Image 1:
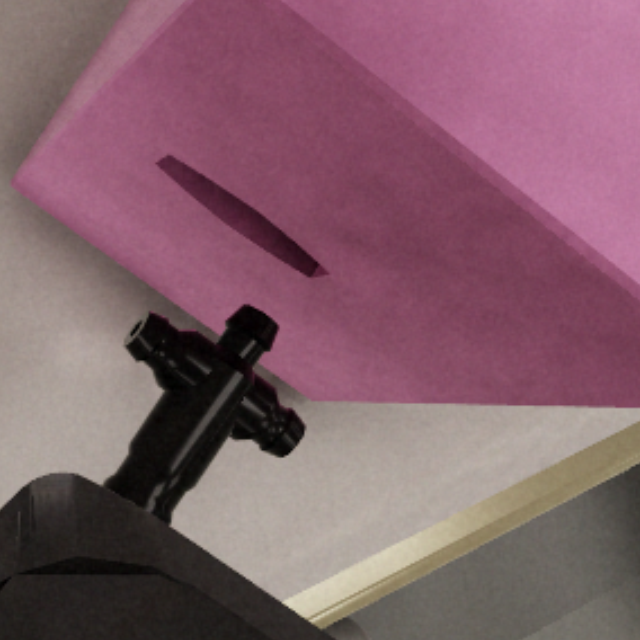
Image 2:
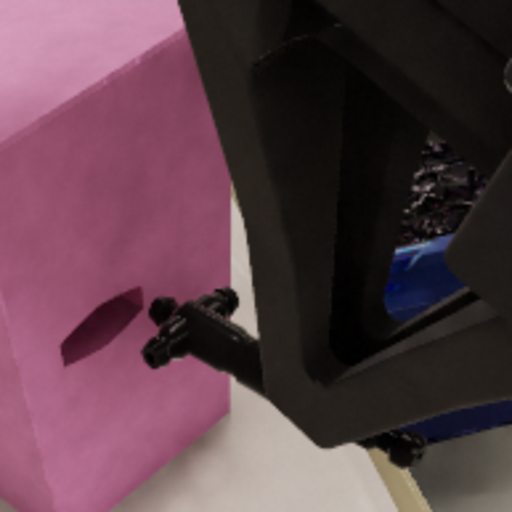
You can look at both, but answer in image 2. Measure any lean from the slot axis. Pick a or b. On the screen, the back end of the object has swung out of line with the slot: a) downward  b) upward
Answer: a
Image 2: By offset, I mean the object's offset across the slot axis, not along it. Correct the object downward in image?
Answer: Yes
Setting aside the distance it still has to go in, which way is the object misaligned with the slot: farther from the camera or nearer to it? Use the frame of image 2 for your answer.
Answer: Farther
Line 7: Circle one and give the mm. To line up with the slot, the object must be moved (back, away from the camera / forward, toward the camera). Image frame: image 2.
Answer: Forward, toward the camera, 1.7 mm
